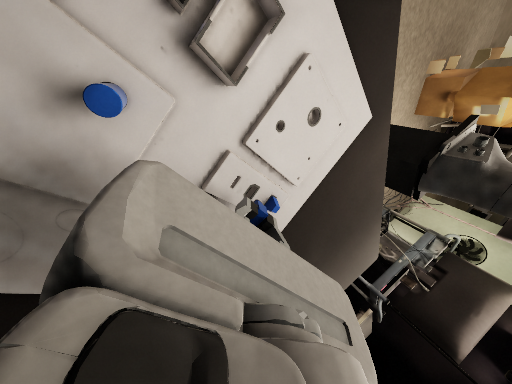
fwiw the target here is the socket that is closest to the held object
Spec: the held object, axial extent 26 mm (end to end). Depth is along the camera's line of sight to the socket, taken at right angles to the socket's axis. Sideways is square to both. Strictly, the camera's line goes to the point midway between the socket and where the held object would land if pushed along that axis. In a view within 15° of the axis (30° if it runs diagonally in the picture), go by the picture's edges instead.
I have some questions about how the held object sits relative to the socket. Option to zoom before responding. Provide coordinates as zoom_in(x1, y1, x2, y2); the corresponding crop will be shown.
zoom_in(190, 160, 290, 260)
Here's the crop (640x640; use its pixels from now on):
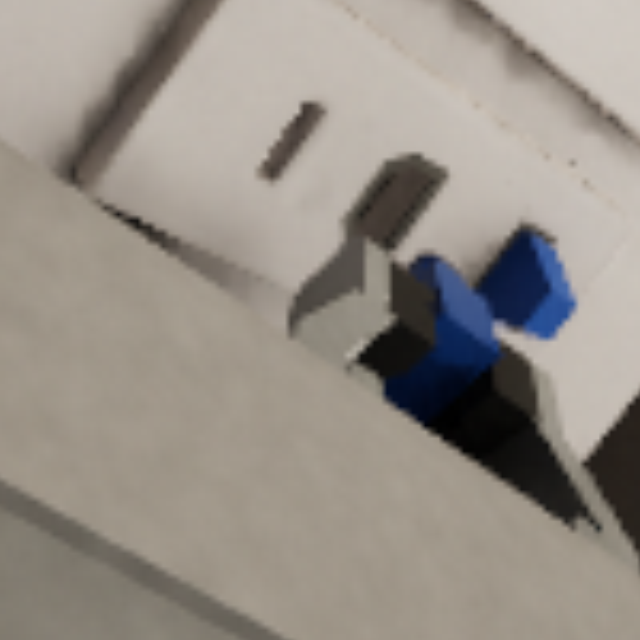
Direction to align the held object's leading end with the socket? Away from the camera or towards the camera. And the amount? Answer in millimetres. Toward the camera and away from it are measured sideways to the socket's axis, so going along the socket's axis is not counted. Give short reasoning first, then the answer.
Leading end at [411, 290], socket at [390, 206]
Gap along the axis ≈ 26.3 mm
Pushed straight in, it lands at [346, 218]
Its miss has a component of 21.7 px towards the camera
Scale that way ≈ 4.02 px/mm
Offset = 21.7 / 4.02 = 5.4 mm
Answer: 5.4 mm away
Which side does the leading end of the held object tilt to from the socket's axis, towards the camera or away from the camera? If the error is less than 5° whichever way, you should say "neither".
Away
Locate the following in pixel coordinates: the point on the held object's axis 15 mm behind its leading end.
[419, 338]
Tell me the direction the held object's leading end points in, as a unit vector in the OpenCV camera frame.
[-0.09, -0.45, 0.89]
